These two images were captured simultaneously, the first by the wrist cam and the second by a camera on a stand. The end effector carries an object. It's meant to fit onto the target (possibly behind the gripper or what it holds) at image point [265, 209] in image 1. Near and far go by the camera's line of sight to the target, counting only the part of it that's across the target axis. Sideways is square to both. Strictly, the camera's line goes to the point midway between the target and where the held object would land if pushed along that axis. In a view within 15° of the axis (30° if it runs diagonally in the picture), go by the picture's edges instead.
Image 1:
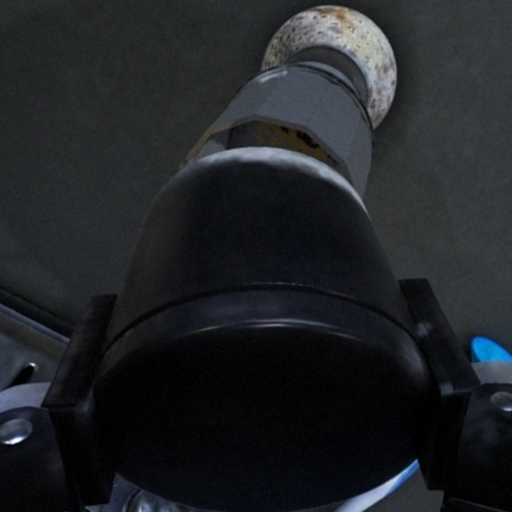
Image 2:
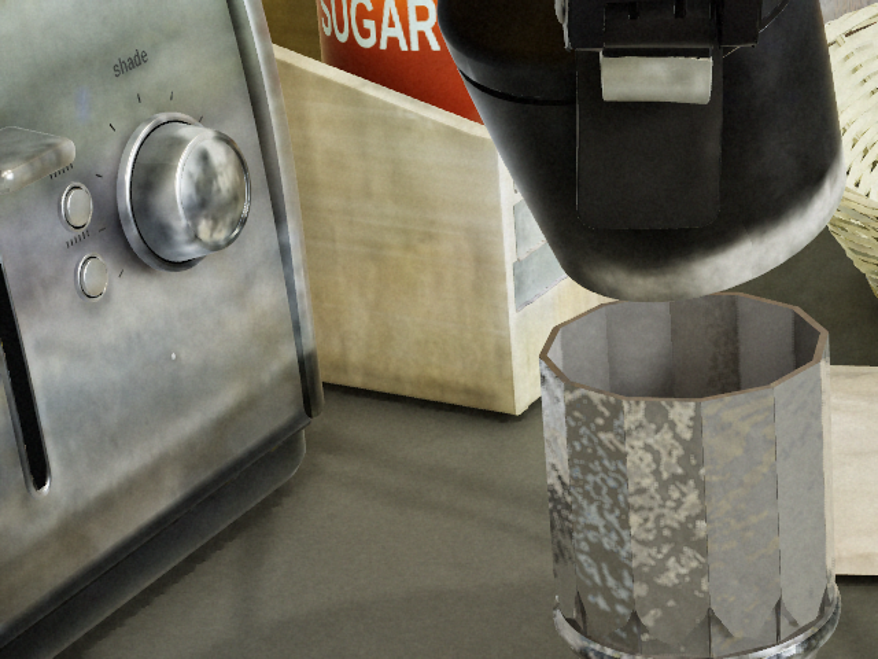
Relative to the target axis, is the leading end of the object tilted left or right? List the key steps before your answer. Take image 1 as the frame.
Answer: Leading end at [257, 241]
50 mm back along its center line: [260, 434]
If it were straight, that would be at [188, 383]
The difference has a component of 89.7 px right
At about 6.02 px/mm, that's 89.7 / 6.02 = 14.9 mm
Its tail end leans asin(14.9 / 50) = 17° that way, so its leading end points left
Final answer: left
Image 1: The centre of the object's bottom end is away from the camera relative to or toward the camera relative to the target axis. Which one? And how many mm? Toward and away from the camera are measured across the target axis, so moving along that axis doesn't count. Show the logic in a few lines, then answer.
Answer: Image 1: leading end at [257, 241], target at [265, 209]
Image 2: leading end at [700, 211], target at [684, 343]
Let g be the gap along the axis, d the offset away from image 1's camera, and s the offset to the right in image 1
s ≈ 1.8 mm
In image 1 it looks 7.2 mm out along the axis: 0.46 g + 0.89 d - 0.01 s = 7.2
In image 2 it looks 21.9 mm out along the axis: 0.92 g + 0.16 d - 0.36 s = 21.9
Solving: g = 25.4 mm, d = -5.0 mm
Final answer: toward, 5.0 mm
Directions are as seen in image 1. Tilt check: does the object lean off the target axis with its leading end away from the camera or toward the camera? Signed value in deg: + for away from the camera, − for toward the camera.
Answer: -7
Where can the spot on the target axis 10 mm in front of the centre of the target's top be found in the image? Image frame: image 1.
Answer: [256, 226]
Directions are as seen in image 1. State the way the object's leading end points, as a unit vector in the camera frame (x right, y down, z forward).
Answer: [-0.02, -0.74, 0.68]
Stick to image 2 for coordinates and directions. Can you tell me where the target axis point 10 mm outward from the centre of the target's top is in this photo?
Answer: [681, 289]
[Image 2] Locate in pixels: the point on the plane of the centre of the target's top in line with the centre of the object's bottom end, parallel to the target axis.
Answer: [706, 351]
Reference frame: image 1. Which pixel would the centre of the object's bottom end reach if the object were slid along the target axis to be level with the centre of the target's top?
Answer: [278, 197]
